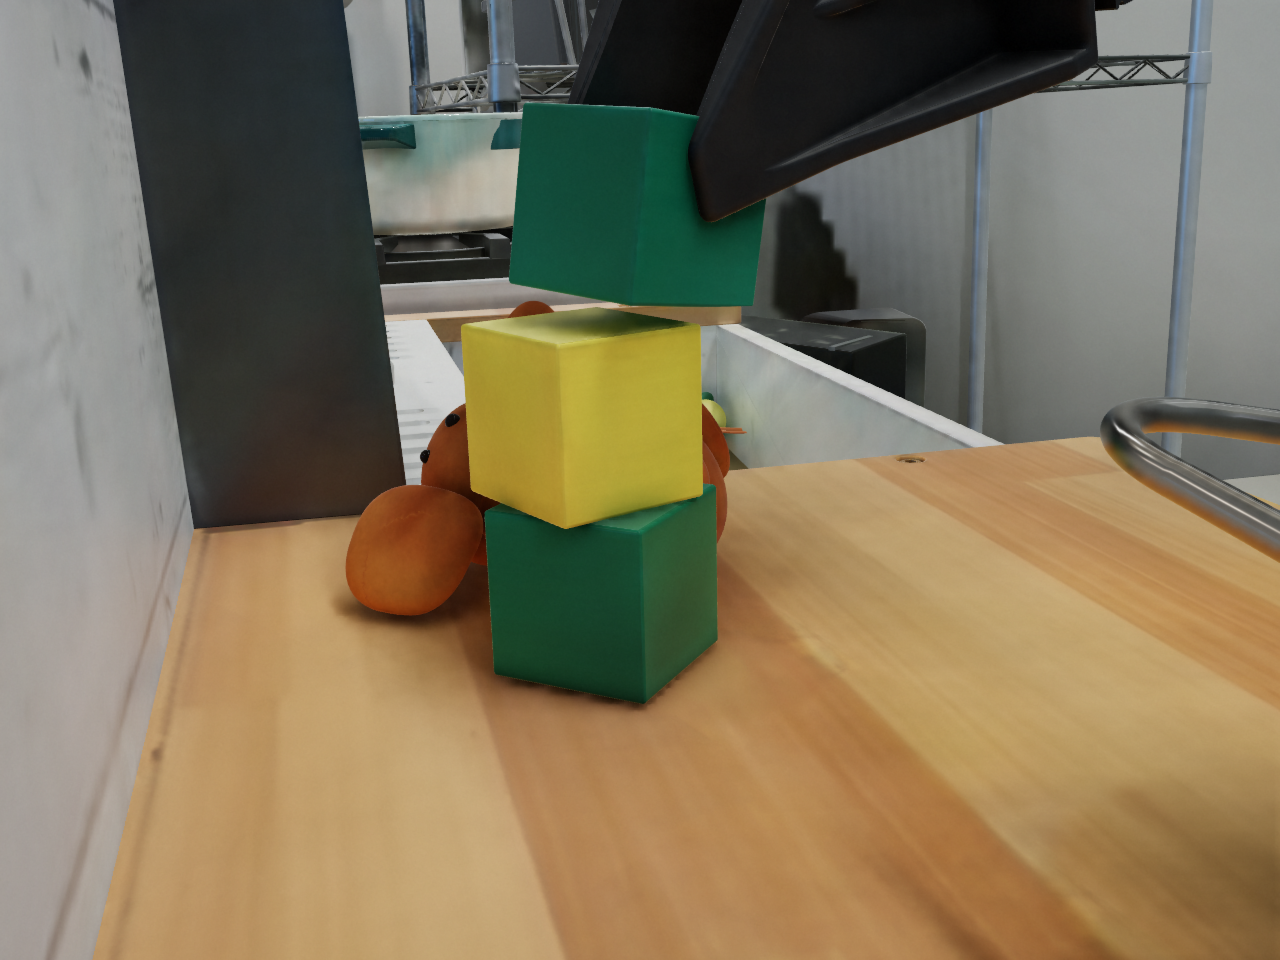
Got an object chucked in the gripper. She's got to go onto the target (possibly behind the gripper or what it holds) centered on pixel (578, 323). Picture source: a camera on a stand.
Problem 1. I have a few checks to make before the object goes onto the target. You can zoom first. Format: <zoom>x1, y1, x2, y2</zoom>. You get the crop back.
<zoom>380, 0, 930, 550</zoom>
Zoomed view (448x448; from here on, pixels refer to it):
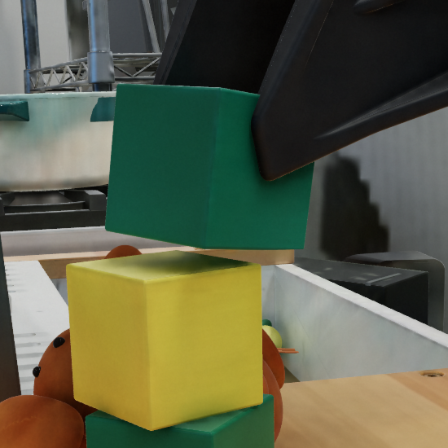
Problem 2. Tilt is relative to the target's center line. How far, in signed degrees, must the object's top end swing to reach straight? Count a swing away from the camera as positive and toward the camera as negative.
-3°
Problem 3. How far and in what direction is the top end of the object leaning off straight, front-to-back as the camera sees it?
3° away from the camera
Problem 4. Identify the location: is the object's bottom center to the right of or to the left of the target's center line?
right
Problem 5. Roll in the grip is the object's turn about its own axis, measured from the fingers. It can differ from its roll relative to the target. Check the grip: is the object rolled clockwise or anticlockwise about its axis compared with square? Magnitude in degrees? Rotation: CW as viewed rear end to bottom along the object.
3° anticlockwise
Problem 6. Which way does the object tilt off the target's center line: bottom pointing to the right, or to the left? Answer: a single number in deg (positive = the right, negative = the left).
-8
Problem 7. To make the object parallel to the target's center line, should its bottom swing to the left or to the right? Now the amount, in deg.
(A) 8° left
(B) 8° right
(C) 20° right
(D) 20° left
B
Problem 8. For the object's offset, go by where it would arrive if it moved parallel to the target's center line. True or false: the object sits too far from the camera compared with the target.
True
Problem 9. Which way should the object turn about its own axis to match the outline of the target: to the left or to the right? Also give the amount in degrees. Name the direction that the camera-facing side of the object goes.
9° left
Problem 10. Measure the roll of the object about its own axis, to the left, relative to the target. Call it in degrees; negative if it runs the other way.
-9
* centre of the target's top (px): (162, 263)
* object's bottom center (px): (204, 241)
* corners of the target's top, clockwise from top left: (63, 263), (177, 249), (263, 263), (143, 281)
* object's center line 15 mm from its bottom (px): (212, 166)
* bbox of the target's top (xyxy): [63, 249, 263, 281]
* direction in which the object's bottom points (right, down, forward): [-0.10, 0.97, 0.21]
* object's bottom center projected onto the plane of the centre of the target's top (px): (205, 260)
